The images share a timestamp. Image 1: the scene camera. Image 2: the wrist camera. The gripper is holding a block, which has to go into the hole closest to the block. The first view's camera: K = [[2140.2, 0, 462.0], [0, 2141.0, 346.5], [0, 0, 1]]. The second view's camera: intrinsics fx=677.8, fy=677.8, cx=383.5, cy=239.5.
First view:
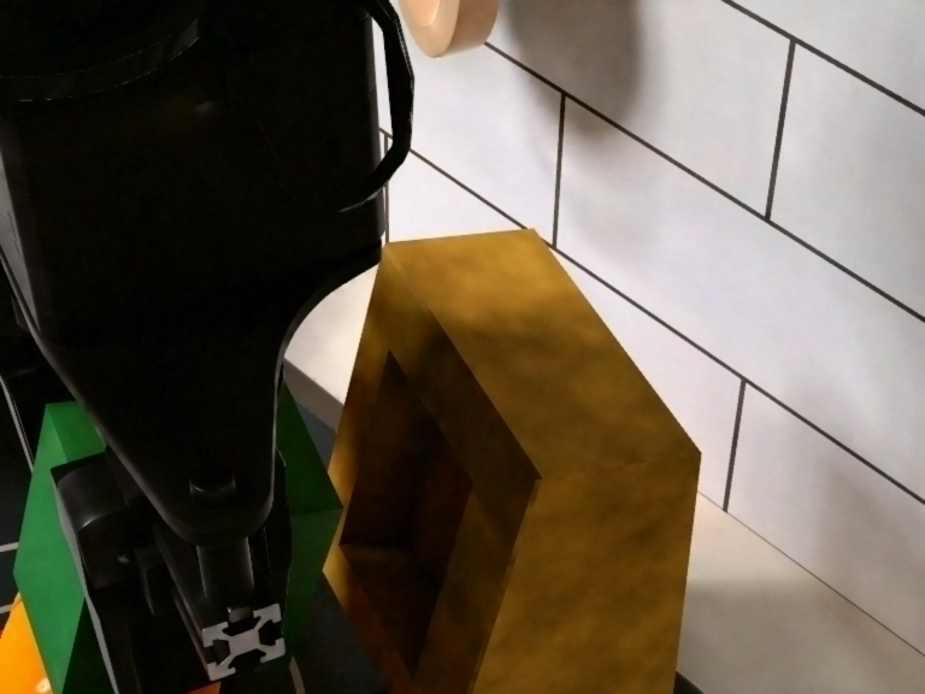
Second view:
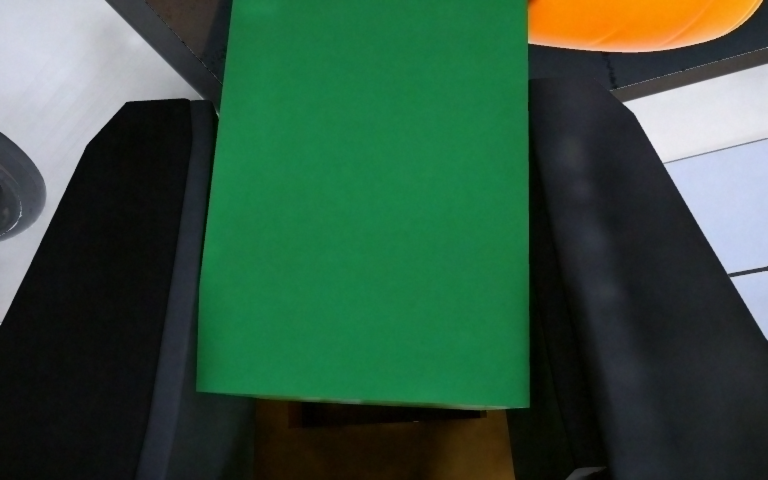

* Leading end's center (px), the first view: (285, 525)
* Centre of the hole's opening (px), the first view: (401, 515)
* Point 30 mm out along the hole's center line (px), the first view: (221, 545)
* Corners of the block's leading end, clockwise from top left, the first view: (283, 377), (344, 508), (288, 668), (234, 540)
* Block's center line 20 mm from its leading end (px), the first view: (160, 543)
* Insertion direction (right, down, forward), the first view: [0.88, -0.11, 0.46]
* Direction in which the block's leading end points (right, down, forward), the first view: [0.89, -0.09, 0.45]
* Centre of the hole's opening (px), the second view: (380, 287)
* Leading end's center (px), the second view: (385, 260)
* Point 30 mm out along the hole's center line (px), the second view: (365, 239)
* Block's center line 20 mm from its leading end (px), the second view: (378, 219)
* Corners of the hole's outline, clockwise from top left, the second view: (284, 170), (463, 157), (487, 417), (288, 428)
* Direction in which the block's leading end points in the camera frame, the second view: [0.04, 0.25, 0.97]
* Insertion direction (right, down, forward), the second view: [0.05, 0.25, 0.97]
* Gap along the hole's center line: 18.8 mm
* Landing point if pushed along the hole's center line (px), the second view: (391, 286)
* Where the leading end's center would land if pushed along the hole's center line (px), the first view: (396, 507)
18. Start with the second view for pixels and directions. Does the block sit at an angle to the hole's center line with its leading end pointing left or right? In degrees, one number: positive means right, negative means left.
-1
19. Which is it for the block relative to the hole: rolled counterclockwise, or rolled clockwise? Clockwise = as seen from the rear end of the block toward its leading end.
Clockwise
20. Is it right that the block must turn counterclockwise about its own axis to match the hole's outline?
Yes
